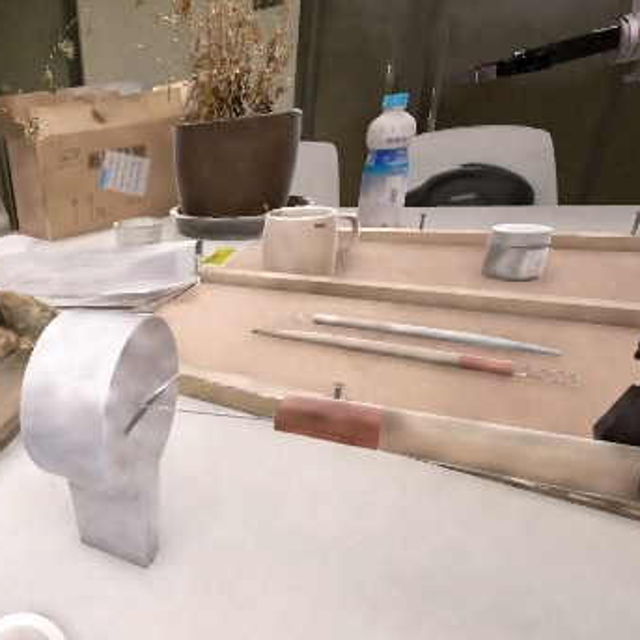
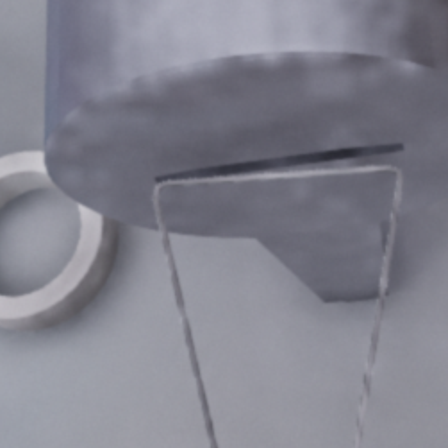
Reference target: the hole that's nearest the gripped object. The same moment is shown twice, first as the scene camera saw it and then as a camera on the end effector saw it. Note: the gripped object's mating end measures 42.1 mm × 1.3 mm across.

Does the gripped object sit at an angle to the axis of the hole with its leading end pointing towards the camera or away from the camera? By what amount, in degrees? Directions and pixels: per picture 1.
Away, 1.2°

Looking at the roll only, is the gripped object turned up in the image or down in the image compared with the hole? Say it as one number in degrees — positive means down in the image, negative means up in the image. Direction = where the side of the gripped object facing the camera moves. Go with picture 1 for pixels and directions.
-7.9

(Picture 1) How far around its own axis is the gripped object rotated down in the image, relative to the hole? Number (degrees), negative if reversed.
-7.9

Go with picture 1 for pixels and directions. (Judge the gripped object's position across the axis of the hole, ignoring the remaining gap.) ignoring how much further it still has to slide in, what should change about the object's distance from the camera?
make it farther
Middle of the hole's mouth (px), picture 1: (146, 406)
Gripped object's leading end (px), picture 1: (159, 388)
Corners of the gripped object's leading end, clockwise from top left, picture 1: (139, 404), (177, 373), (177, 375), (139, 406)
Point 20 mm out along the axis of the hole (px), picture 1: (190, 415)
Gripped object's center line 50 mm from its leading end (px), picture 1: (282, 411)
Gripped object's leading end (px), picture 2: (277, 172)
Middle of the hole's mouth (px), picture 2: (277, 163)
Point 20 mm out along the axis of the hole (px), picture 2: (284, 271)
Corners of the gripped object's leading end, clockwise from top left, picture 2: (155, 179), (398, 162), (398, 165), (156, 181)
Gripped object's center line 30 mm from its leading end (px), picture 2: (284, 348)
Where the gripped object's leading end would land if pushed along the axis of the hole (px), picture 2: (275, 141)
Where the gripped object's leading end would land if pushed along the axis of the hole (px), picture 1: (147, 386)

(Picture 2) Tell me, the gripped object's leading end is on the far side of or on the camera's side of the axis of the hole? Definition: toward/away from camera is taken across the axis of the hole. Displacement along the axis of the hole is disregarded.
Camera's side

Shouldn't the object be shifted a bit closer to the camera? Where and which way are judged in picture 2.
No
